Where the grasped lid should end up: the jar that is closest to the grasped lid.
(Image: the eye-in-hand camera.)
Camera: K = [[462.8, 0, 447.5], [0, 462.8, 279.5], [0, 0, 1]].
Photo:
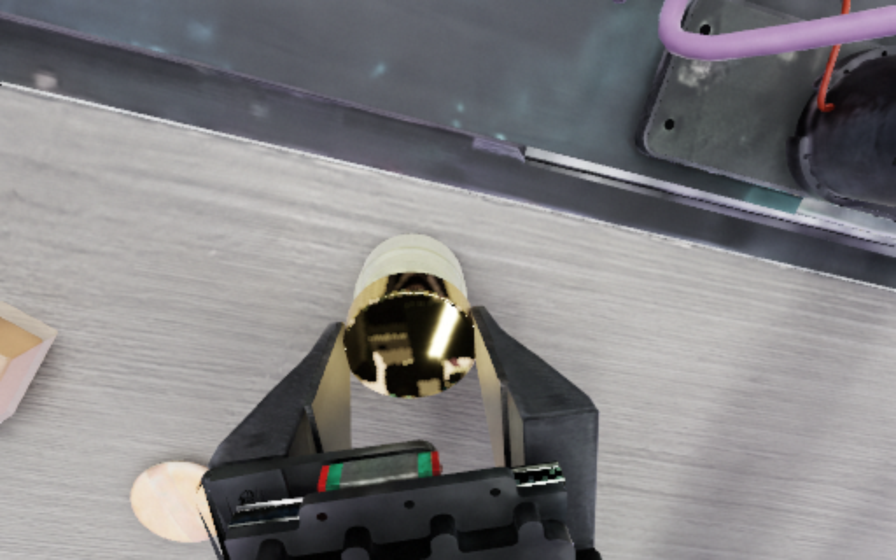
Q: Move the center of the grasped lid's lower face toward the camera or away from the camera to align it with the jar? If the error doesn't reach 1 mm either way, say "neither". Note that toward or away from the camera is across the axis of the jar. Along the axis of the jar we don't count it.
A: Toward
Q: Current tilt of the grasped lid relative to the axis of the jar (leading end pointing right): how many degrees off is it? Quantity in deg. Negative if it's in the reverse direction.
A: -3
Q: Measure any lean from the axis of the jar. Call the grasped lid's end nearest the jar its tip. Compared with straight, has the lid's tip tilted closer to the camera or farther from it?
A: Closer to the camera.
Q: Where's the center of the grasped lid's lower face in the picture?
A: (411, 326)
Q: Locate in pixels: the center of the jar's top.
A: (410, 313)
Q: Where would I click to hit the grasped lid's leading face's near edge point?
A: (415, 271)
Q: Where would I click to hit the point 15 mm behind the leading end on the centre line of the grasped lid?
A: (411, 348)
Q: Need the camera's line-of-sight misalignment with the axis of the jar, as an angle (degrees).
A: 23 degrees
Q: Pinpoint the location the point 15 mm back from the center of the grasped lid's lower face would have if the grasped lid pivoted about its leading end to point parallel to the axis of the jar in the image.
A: (410, 342)
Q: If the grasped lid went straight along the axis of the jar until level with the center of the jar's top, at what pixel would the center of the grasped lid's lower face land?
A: (411, 320)
